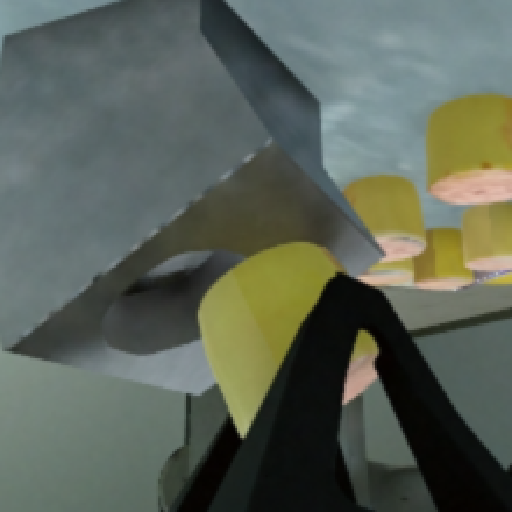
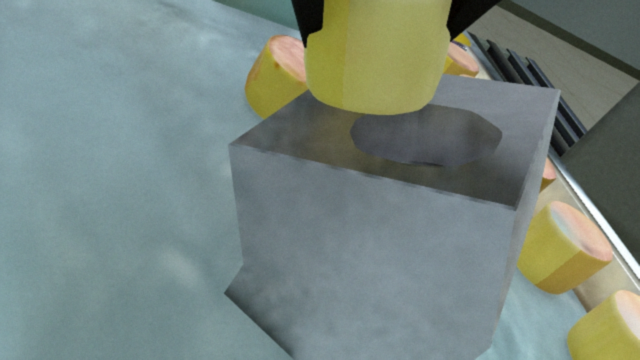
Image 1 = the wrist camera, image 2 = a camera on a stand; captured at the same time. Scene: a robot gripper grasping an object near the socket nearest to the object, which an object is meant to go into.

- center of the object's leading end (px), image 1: (261, 279)
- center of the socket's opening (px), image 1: (181, 305)
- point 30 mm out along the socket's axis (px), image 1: (228, 415)
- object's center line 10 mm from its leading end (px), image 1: (278, 314)
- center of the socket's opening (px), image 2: (424, 131)
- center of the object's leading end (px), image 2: (368, 98)
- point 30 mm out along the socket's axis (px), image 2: (433, 18)
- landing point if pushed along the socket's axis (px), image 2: (368, 111)
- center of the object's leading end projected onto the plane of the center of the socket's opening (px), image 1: (254, 266)
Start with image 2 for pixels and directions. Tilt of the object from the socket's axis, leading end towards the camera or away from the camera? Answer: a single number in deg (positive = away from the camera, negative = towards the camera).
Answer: -4.9
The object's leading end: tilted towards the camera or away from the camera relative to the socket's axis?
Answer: towards
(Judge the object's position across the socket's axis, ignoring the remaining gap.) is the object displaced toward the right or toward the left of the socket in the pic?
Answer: toward the left
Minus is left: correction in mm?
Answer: 15.7 mm
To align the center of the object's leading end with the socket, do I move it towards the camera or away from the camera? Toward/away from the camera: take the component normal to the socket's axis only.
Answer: towards
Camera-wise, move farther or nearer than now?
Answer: Nearer
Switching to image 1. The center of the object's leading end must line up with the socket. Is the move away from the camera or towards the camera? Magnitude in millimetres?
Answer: 0.8 mm away
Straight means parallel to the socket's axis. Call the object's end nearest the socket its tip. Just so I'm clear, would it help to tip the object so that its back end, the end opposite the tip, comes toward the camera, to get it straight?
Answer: Yes
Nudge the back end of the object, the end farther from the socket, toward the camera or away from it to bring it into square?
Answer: Toward the camera
